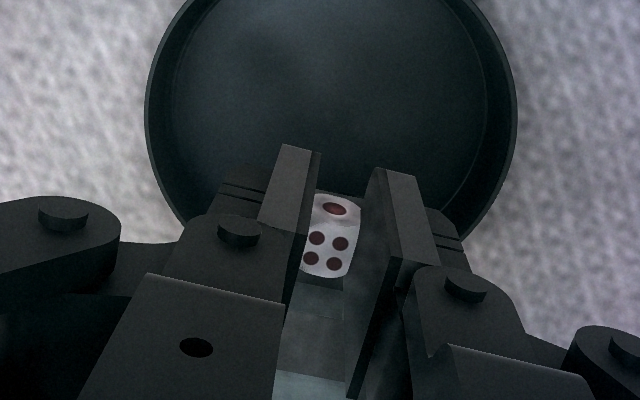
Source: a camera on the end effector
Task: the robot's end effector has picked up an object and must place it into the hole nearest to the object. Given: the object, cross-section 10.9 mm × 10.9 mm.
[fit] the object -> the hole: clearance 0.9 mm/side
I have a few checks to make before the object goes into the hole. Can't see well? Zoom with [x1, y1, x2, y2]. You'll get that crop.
[200, 140, 410, 350]
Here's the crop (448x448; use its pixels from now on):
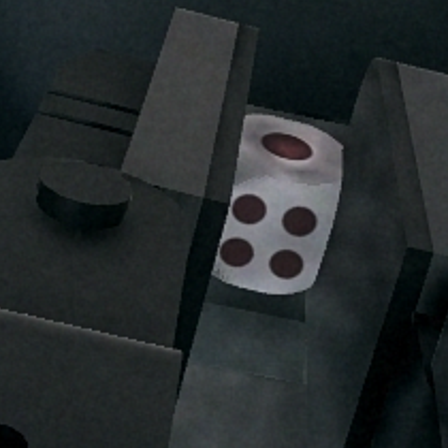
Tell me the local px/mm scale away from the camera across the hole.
8.8
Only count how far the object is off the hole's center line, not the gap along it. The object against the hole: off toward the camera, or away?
away
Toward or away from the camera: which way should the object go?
Toward the camera
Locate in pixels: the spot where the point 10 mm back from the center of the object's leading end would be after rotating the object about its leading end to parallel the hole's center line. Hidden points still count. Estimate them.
x=279, y=173
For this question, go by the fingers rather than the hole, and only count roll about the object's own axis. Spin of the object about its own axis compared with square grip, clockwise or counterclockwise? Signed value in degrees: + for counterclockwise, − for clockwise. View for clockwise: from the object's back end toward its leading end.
1
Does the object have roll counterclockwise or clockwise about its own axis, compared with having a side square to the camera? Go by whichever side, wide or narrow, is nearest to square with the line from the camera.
Counterclockwise
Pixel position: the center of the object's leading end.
x=254, y=257
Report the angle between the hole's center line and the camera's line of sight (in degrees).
43°
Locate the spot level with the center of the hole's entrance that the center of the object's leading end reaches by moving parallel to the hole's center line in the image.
x=246, y=283
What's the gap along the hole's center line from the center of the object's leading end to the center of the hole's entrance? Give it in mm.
3.2 mm
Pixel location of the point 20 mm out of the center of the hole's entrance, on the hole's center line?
x=297, y=140
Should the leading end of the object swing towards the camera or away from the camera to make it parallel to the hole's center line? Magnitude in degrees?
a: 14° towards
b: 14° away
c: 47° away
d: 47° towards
b
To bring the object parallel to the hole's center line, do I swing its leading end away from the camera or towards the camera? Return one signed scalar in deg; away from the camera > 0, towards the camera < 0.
14
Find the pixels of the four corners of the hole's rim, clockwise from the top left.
x=180, y=244, x=323, y=273, x=315, y=386, x=161, y=356
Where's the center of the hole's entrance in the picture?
x=245, y=313
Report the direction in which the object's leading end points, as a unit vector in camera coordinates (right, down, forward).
[-0.24, 0.86, 0.45]
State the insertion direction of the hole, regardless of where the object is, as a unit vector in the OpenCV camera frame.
[-0.20, 0.73, 0.65]
